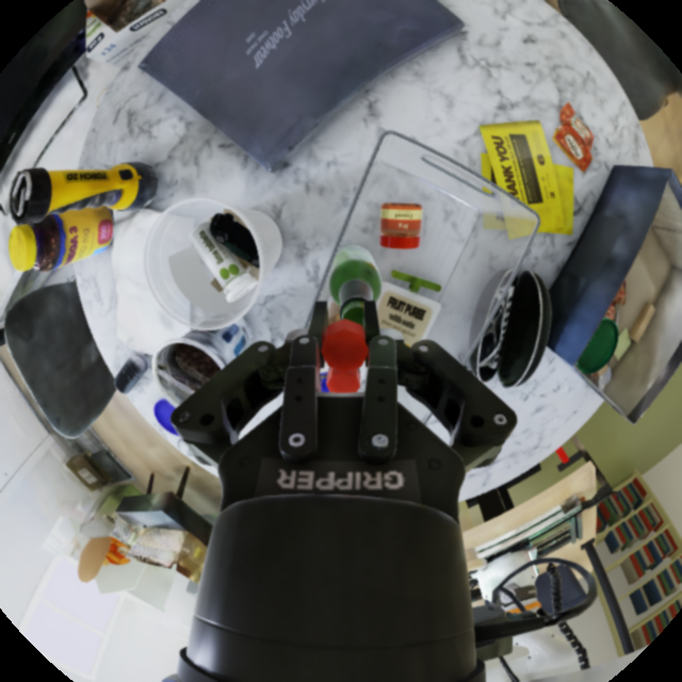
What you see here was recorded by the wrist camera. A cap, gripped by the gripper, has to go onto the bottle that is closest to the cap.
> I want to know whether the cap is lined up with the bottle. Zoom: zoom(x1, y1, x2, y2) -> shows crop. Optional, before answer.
zoom(290, 280, 400, 390)
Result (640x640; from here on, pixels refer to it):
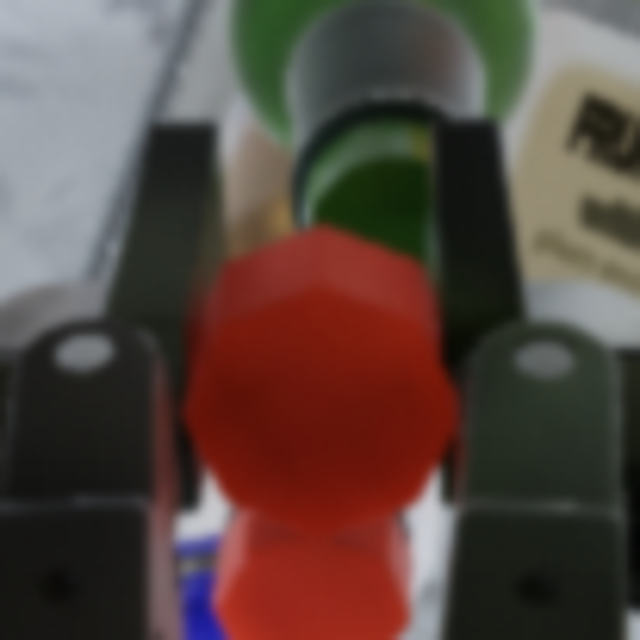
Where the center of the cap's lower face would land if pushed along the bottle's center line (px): (328,225)
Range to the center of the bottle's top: 19.0 cm
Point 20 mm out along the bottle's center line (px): (400,320)
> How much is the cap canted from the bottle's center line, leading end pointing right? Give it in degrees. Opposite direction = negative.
0
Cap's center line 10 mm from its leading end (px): (320,396)
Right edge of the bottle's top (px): (488,242)
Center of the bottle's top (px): (396,243)
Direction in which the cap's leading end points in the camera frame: [0.03, -0.38, 0.92]
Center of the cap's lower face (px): (323,352)
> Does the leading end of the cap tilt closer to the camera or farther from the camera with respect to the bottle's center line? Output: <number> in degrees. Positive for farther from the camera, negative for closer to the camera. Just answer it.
3
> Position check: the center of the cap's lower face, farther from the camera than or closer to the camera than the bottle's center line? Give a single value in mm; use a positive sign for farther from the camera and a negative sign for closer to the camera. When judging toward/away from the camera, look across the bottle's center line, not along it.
-2.2
